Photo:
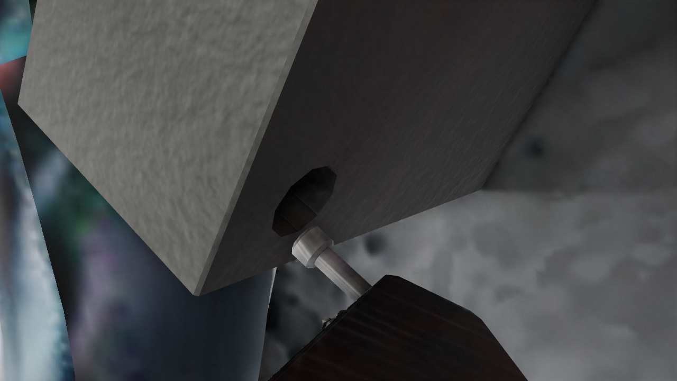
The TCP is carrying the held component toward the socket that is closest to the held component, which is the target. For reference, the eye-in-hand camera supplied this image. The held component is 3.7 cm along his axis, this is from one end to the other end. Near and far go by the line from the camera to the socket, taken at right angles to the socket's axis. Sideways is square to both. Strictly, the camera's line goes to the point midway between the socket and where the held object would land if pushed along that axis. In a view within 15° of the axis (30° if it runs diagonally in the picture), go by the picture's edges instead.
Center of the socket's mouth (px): (305, 201)
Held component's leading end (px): (303, 238)
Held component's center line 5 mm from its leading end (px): (335, 268)
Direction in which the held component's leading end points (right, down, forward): [-0.72, -0.63, 0.28]
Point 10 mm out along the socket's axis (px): (368, 257)
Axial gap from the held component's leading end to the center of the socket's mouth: 2.9 mm
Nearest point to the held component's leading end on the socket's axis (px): (322, 217)
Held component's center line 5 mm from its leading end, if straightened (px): (334, 267)
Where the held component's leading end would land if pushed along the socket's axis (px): (285, 221)

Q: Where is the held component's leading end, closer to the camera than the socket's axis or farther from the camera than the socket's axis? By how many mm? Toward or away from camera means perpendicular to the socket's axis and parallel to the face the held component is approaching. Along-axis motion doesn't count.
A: 0.2 mm closer

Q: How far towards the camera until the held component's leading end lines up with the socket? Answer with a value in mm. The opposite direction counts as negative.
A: -0.2

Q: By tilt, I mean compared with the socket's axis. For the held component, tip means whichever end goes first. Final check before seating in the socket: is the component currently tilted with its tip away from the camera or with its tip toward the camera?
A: It is tilted with its tip 8° toward the camera.
